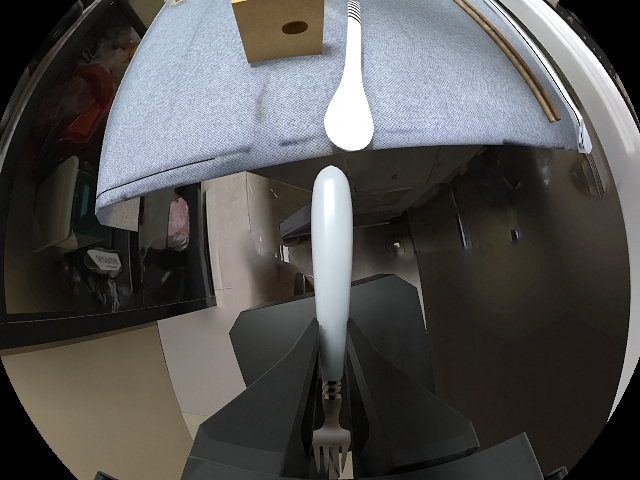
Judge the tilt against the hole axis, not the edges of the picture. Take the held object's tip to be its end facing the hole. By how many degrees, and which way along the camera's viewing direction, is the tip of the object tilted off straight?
10.7° toward the camera

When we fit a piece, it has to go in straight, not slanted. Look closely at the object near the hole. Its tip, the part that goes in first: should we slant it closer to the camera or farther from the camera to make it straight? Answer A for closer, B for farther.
B

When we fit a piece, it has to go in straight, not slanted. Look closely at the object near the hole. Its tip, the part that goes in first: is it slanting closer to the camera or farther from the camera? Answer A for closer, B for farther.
A

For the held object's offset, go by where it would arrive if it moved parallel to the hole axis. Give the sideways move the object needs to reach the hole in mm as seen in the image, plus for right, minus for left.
-6.9 mm

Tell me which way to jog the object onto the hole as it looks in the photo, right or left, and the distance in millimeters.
Left, 6.9 millimeters

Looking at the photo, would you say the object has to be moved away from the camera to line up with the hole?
No

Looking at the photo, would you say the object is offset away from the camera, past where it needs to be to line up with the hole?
Yes

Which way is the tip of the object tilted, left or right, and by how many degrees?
Right, 7.3 degrees

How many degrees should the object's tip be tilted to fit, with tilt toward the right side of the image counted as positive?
-7.3°

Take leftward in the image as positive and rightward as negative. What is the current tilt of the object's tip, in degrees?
-7.3°
